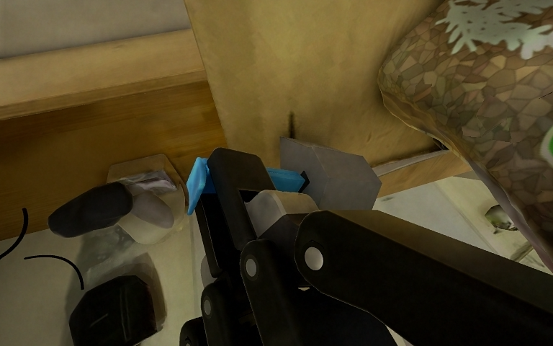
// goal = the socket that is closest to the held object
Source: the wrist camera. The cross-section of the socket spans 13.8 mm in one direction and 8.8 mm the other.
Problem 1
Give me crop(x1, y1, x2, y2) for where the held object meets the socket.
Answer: crop(260, 130, 360, 230)
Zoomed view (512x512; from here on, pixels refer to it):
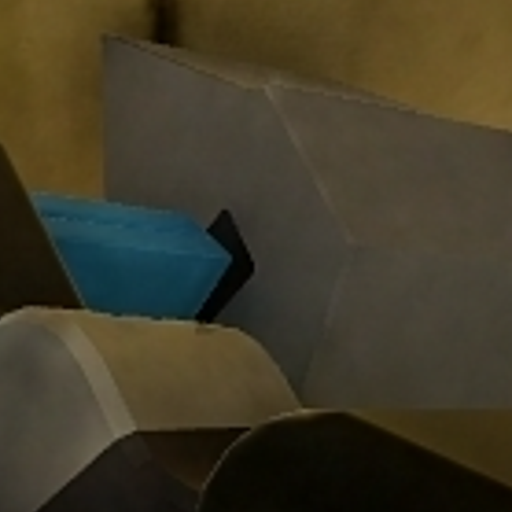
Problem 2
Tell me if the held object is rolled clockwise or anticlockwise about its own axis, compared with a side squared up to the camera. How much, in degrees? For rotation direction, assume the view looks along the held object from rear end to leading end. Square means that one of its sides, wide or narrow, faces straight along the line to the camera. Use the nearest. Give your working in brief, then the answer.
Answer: Across its leading end, its midline runs from (151, 332) to (213, 235)
Square to the camera, that would run from (176, 346) to (186, 222)
So it's rolled about 35° clockwise
=> clockwise, 35 degrees
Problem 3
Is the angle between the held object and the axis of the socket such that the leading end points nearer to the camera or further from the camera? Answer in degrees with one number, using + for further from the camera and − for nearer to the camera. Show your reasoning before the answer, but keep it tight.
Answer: If it were straight, the held object would be seen about 54° from end-on
It's seen about 40° from end-on
Its rear end leans 54 - 40 = 14° nearer to the camera, so its leading end points further from the camera
=> 14
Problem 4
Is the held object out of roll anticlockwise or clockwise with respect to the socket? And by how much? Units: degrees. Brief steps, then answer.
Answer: Across its leading end, its midline runs from (151, 332) to (213, 235)
Matched to the socket, that would run from (143, 320) to (221, 245)
So it's rolled about 14° anticlockwise
=> anticlockwise, 14 degrees
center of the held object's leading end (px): (181, 284)
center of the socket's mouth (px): (207, 277)
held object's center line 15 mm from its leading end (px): (80, 276)
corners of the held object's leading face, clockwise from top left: (190, 212), (237, 259), (172, 357), (130, 307)
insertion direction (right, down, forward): [0.85, 0.09, 0.52]
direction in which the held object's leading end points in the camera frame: [0.71, 0.09, 0.70]
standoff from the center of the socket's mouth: 3.2 mm
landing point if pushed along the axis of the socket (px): (205, 286)
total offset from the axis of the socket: 1.0 mm
